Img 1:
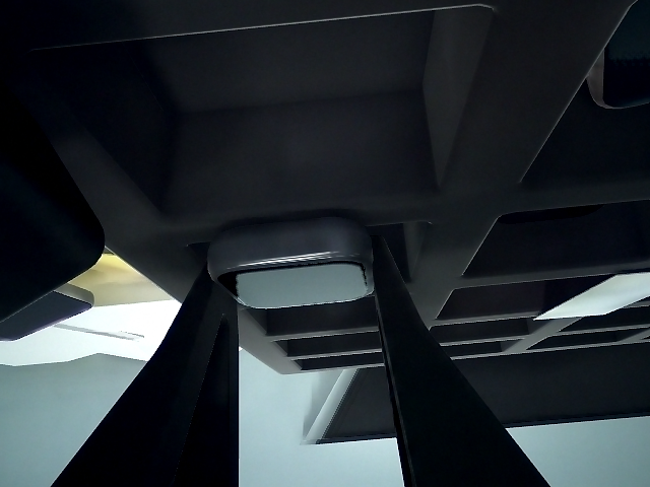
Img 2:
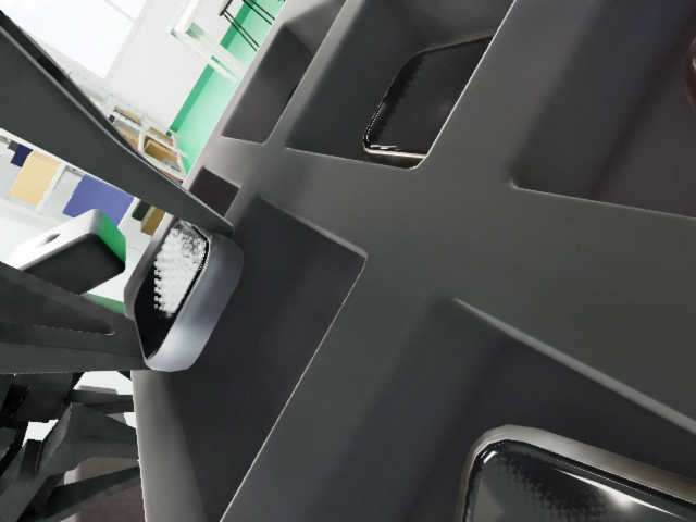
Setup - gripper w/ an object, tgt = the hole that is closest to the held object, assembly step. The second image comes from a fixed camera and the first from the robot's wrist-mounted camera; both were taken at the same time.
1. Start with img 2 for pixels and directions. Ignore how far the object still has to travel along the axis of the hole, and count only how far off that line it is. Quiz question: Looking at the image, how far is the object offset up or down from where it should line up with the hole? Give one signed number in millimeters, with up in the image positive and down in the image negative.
+5.3 mm
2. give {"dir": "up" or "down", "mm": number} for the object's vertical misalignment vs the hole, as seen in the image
{"dir": "up", "mm": 5.3}
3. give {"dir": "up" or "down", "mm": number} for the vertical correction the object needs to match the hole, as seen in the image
{"dir": "down", "mm": 5.3}
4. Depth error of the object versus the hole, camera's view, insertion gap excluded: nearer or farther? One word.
farther
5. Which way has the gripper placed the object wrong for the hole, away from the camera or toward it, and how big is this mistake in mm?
Away from the camera, 24.6 mm.
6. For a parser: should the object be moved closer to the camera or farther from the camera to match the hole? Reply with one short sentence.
It should be moved closer to the camera.
